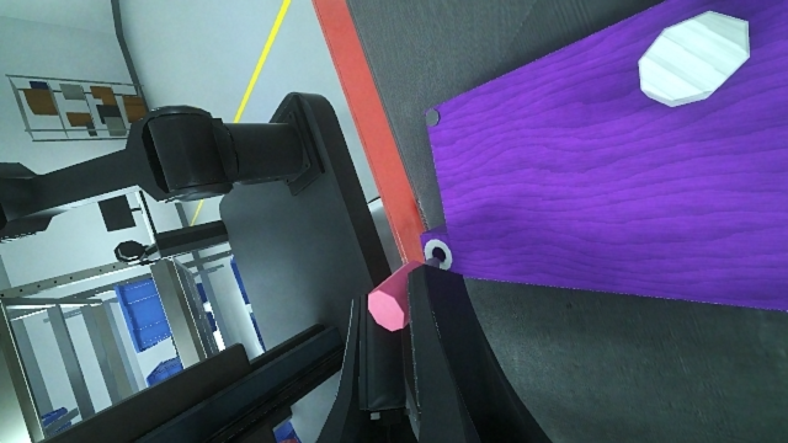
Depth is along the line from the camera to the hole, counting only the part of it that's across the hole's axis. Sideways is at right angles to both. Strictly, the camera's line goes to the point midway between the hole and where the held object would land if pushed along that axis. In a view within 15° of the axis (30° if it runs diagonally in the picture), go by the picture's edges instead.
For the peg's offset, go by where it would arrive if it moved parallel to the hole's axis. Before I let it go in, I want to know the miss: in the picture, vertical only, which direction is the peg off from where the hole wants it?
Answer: Down

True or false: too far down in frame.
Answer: True

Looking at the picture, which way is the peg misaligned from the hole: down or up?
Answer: Down

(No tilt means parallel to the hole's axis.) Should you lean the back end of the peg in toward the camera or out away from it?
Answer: away

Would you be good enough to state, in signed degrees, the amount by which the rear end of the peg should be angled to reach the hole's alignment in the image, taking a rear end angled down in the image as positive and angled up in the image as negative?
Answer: -9°

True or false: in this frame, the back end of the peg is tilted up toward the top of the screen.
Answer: False
